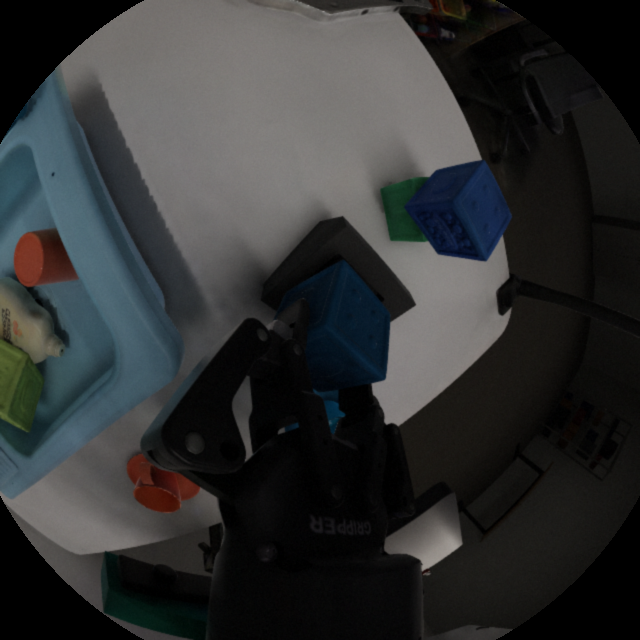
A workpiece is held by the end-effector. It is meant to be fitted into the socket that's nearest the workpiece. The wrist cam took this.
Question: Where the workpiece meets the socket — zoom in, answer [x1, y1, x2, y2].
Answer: [210, 180, 460, 430]
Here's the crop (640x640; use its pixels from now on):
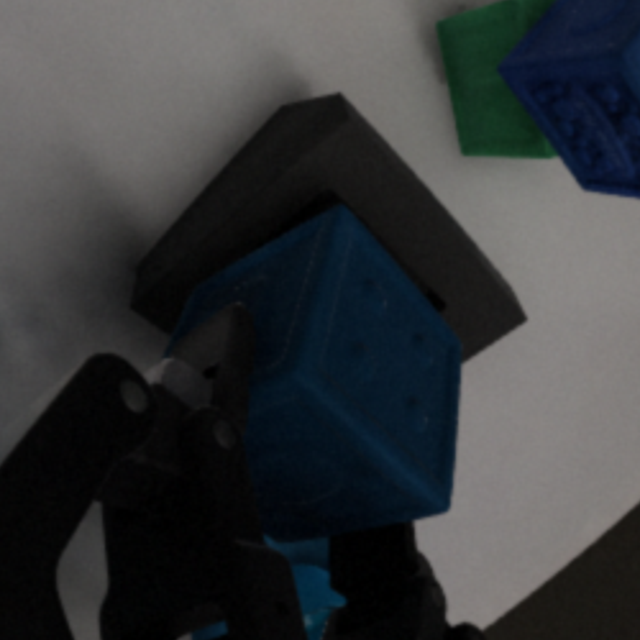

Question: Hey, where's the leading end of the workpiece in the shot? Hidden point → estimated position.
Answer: [327, 311]

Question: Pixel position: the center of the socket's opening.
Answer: [320, 305]

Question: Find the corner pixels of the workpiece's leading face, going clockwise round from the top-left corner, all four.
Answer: [193, 284], [343, 197], [464, 341], [315, 396]

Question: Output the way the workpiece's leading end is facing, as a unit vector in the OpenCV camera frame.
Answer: [0.22, -0.74, 0.63]

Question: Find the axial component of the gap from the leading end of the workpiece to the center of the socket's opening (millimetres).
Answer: 12 mm

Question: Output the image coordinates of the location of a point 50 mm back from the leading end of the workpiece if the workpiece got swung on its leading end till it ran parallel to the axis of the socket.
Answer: [349, 454]

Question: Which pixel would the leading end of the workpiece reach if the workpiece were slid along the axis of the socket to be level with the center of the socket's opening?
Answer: [323, 285]

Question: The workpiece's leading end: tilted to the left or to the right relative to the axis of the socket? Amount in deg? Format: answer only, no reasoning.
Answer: right, 16°

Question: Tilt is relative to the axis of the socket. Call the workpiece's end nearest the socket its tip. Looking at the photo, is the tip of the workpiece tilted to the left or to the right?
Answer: To the right.

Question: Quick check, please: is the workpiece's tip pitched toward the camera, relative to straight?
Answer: Yes

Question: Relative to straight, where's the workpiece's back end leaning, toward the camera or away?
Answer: It's leaning away from the camera.

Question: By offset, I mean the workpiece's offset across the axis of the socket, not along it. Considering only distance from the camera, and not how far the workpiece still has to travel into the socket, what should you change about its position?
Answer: Move it farther from the camera
